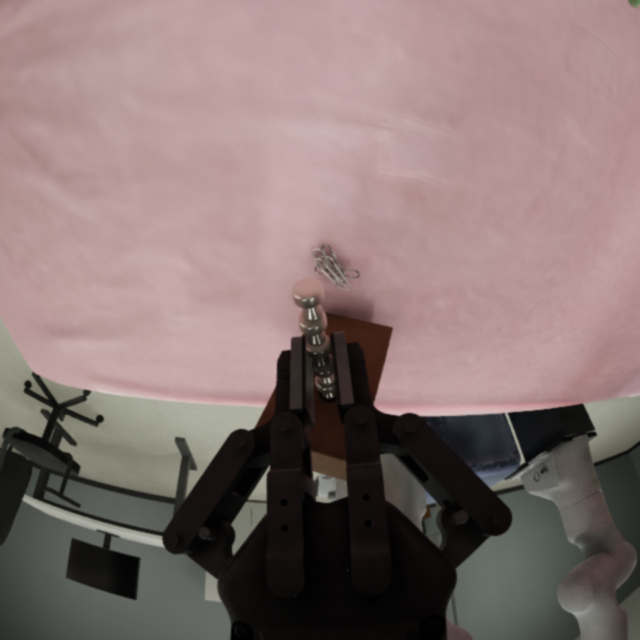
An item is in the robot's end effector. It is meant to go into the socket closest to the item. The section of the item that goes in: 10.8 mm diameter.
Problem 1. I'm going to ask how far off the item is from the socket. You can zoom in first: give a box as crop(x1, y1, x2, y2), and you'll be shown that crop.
crop(270, 340, 370, 440)
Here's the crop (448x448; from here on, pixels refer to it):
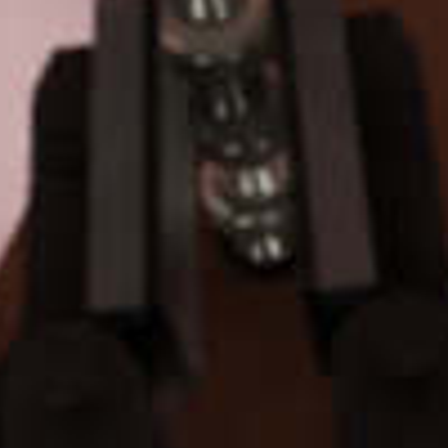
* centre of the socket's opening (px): (270, 232)
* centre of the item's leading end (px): (266, 238)
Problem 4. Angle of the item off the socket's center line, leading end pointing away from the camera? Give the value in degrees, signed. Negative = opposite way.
6
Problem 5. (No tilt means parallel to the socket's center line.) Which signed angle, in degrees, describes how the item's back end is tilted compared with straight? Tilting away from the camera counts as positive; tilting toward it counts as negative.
-6°
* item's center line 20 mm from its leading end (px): (246, 159)
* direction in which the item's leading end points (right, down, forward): [0.14, 0.64, 0.75]
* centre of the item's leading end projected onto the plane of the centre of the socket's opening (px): (265, 260)
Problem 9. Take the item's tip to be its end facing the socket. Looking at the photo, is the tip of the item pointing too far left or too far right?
It's pointing too far right.
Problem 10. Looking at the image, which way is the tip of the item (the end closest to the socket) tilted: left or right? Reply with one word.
right
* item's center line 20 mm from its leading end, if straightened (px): (269, 144)
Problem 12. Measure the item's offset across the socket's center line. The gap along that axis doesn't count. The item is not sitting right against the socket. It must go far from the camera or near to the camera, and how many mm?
Far from the camera, by 4.4 mm.
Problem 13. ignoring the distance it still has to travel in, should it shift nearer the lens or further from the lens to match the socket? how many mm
further from the lens, 4.4 mm
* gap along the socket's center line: 0.53 cm
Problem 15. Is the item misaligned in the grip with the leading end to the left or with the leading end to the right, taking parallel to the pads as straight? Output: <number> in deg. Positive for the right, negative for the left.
0
